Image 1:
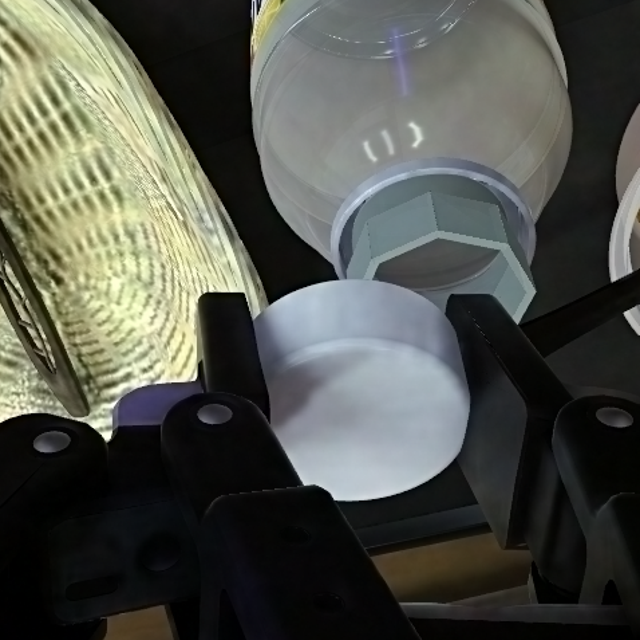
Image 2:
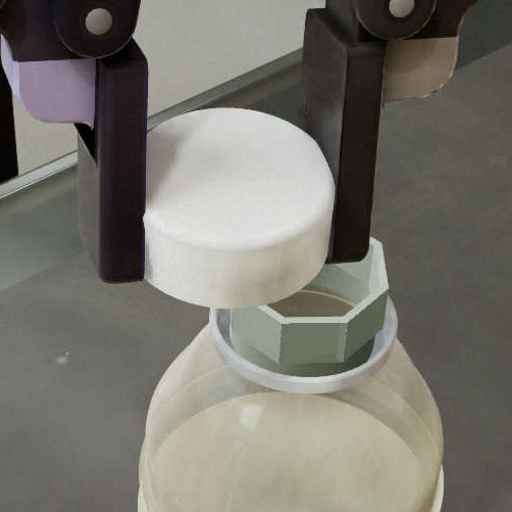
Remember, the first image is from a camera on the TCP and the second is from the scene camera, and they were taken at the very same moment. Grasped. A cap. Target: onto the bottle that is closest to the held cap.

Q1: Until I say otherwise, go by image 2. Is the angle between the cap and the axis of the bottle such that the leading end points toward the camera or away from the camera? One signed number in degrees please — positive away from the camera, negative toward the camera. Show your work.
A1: Leading end at (226, 236)
10 mm back along its center line: (228, 190)
If it were straight, that would be at (228, 190)
The difference has a component of 0.2 px away from the camera
At about 4.19 px/mm, that's 0.2 / 4.19 = 0.0 mm
Its back end leans asin(0.0 / 10) = 0° that way
=> 0
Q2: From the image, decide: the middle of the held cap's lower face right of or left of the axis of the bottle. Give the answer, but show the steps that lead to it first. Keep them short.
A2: Leading end at (226, 236), bottle at (309, 265)
Gap along the axis ≈ 12.4 mm
Pushed straight on, it lands at (223, 288)
Its miss has a component of 83.7 px left
Scale that way ≈ 5.81 px/mm
Offset = 83.7 / 5.81 = 14.4 mm
=> left
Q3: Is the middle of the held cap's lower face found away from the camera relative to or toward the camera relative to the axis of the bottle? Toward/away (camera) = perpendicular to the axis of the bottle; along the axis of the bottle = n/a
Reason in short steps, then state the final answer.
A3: Image 2: leading end at (226, 236), bottle at (309, 265)
Image 1: leading end at (345, 363), bottle at (442, 302)
Let g be the gap along the axis, d the offset away from image 2's camera, and s the offset to the right in image 2
s ≈ -14.4 mm
In image 2 it looks 3.5 mm out along the axis: 0.72 g + 0.7 d + 0.03 s = 3.5
In image 1 it looks 6.4 mm out along the axis: 0.67 g - 0.6 d + 0.44 s = 6.4
Solving: g = 12.5 mm, d = -7.3 mm
=> toward
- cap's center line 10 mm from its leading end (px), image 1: (351, 410)
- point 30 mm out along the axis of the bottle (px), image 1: (472, 443)
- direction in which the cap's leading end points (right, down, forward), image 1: [0.07, -0.65, 0.76]
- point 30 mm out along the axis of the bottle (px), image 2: (323, 131)
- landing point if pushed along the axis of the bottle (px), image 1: (340, 310)
